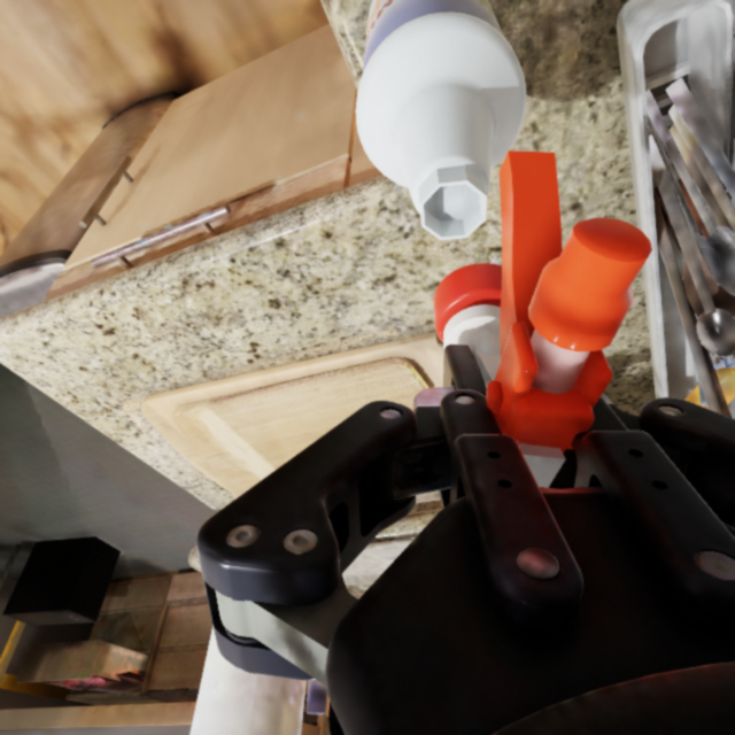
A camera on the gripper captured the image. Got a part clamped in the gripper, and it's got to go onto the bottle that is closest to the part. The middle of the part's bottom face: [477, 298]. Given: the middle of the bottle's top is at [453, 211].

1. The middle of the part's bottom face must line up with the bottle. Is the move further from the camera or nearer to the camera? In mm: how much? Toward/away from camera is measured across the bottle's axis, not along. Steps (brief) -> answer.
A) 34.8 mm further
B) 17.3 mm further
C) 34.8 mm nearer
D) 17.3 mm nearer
Leading end at [477, 298], bottle at [453, 211]
Gap along the axis ≈ 33.1 mm
Pushed straight on, it lands at [468, 245]
Its miss has a component of 35.9 px further from the camera
Scale that way ≈ 2.07 px/mm
Offset = 35.9 / 2.07 = 17.3 mm
Answer: D
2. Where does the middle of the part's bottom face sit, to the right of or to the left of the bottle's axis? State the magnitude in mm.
4.0 mm right
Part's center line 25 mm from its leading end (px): [485, 347]
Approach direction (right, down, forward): [0.03, -0.76, 0.65]
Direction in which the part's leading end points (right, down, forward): [0.03, -0.75, 0.66]
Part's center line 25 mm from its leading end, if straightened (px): [485, 347]
